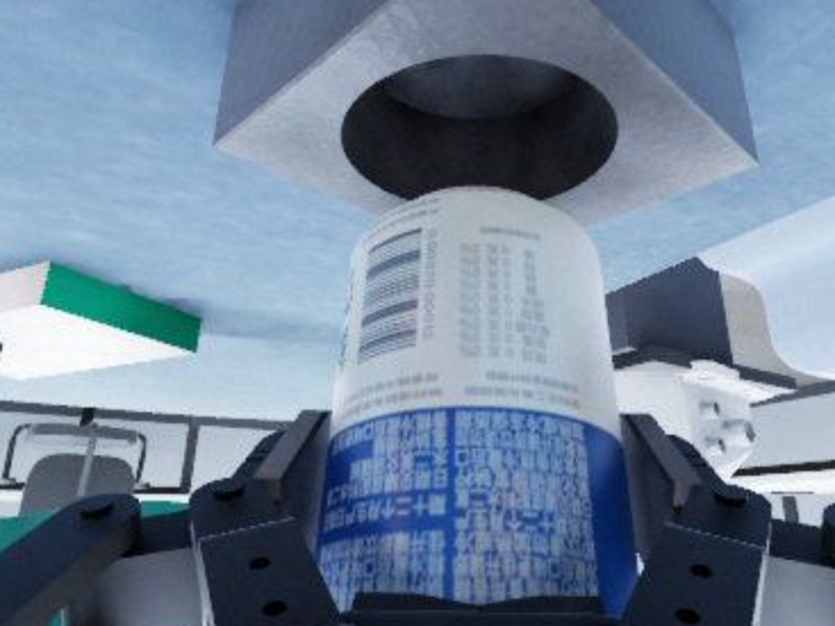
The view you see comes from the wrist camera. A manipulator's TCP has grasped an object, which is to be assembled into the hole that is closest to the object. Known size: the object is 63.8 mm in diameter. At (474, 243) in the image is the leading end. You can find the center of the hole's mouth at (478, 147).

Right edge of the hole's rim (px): (615, 145)
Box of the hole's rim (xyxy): [341, 54, 618, 210]
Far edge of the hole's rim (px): (478, 210)
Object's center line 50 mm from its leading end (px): (474, 424)
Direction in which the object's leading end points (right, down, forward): [0.02, -0.84, 0.53]
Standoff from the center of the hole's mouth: 16.0 mm
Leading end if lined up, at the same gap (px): (479, 205)
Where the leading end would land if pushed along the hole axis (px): (473, 190)
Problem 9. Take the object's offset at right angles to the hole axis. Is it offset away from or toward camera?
Away
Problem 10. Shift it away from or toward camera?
Toward
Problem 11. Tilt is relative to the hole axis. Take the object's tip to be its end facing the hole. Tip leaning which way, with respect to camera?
Away from the camera.
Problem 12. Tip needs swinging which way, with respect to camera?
Toward the camera.
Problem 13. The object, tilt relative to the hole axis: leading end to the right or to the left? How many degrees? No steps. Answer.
0°
